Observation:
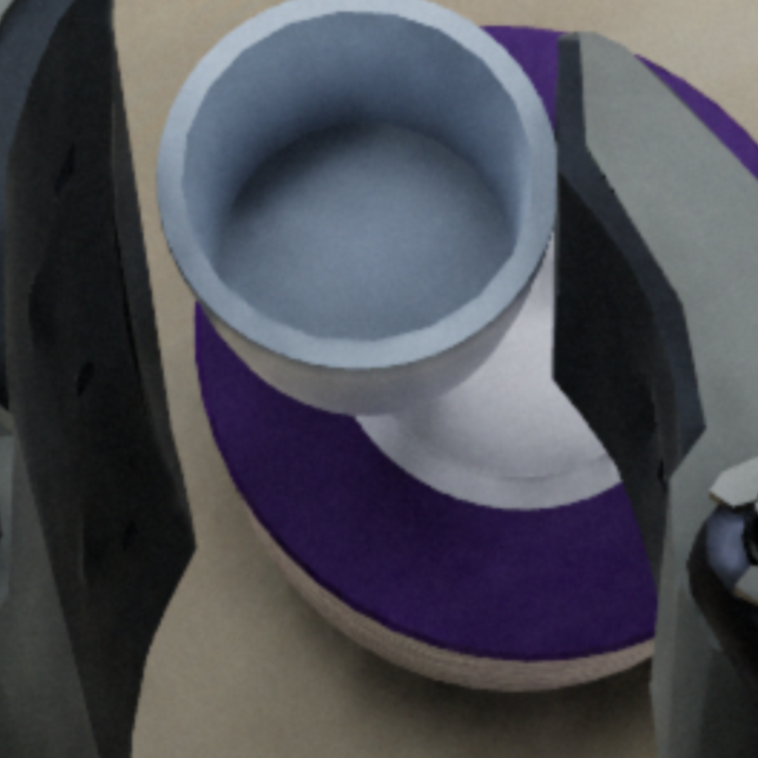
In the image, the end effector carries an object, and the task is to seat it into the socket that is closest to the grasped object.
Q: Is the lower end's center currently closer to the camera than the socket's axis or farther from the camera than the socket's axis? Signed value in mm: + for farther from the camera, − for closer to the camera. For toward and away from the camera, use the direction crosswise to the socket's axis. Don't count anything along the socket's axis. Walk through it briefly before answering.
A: Lower end at x=364, y=268, socket at x=511, y=314
Gap along the axis ≈ 15.5 mm
Pushed straight in, it lands at x=368, y=319
Its miss has a component of 16.8 px closer to the camera
Scale that way ≈ 10.9 px/mm
Offset = 16.8 / 10.9 = 1.5 mm
So: -1.5
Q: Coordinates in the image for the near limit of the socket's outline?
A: x=506, y=476
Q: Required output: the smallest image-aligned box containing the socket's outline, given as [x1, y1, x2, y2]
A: [354, 165, 671, 477]
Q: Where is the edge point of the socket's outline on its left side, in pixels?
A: x=354, y=301
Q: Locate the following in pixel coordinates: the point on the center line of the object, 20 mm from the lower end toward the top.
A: x=357, y=181
